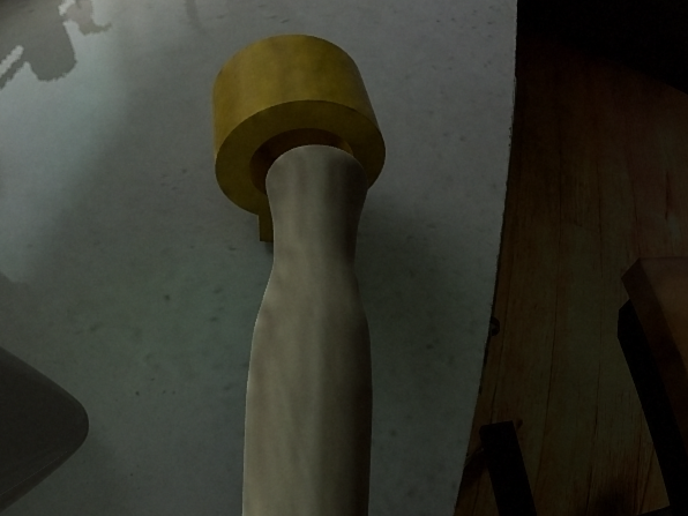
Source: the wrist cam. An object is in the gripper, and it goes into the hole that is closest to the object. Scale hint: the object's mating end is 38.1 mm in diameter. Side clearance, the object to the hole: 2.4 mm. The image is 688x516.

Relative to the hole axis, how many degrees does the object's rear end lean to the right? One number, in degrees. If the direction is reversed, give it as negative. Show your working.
Leading end at x=317, y=172
50 mm back along its center line: x=313, y=287
If it were straight, that would be at x=339, y=281
The difference has a component of 27.5 px to the left
At about 3.02 px/mm, that's 27.5 / 3.02 = 9.1 mm
Its rear end leans asin(9.1 / 50) = 10° that way, so its leading end points to the right
Final answer: -10
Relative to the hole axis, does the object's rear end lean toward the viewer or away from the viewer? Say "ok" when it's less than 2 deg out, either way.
away
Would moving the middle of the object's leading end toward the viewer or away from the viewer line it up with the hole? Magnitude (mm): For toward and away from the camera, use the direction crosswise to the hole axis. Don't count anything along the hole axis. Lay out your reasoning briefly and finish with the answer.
Leading end at x=317, y=172, hole at x=301, y=167
Gap along the axis ≈ 13.6 mm
Pushed straight in, it lands at x=312, y=148
Its miss has a component of 16.0 px toward the viewer
Scale that way ≈ 1.72 px/mm
Offset = 16.0 / 1.72 = 9.3 mm
Final answer: 9.3 mm away
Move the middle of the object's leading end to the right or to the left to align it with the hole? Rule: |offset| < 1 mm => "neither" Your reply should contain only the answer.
left
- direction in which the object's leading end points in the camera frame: [0.03, -0.96, 0.28]
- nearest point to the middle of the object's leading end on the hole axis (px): x=306, y=190
